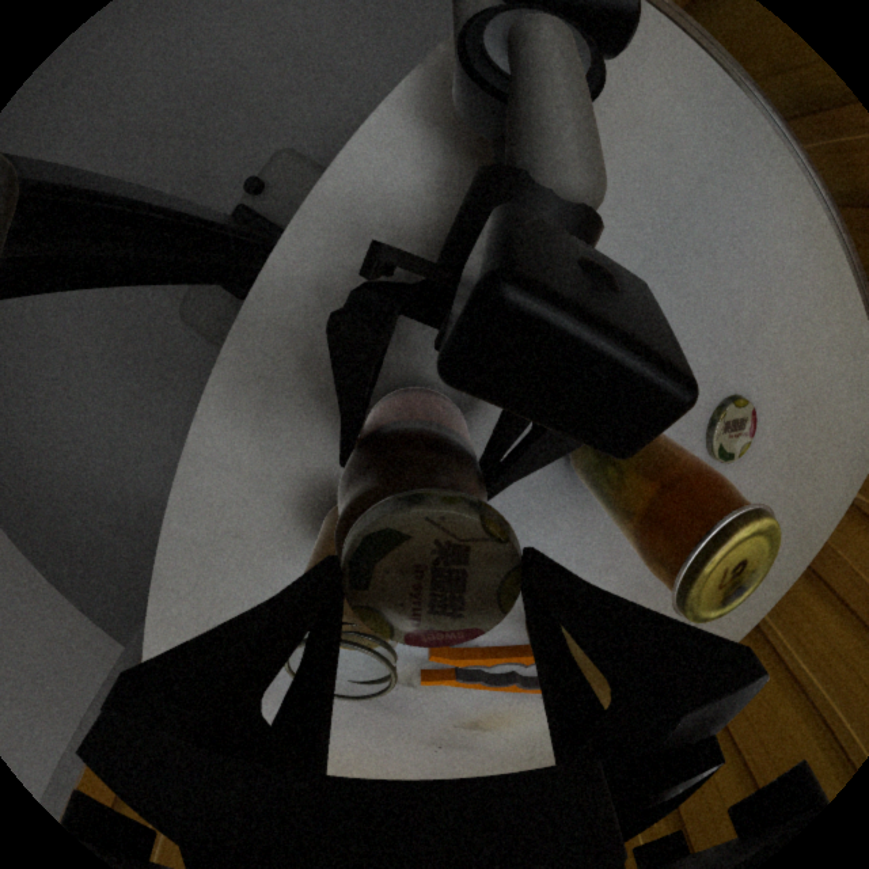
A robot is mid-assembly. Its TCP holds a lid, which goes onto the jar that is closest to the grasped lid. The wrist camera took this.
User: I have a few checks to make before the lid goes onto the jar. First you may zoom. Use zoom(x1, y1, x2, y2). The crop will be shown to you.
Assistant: zoom(270, 410, 570, 710)
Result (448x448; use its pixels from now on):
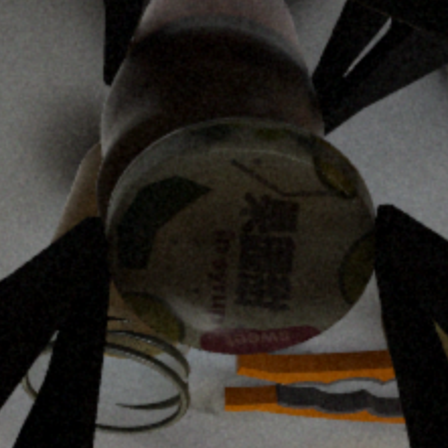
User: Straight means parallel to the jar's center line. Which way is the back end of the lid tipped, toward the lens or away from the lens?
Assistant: Toward the lens
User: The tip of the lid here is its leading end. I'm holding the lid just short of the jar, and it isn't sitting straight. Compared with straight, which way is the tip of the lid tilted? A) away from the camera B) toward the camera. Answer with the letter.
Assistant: A
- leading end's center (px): [241, 238]
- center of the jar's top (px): [208, 219]
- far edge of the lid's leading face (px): [239, 333]
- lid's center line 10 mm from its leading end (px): [241, 265]
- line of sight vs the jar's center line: 39°
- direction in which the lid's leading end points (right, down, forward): [-0.02, -0.24, 0.97]
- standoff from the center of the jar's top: 6 mm
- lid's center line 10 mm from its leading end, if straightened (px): [242, 269]
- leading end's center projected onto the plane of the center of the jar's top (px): [240, 220]
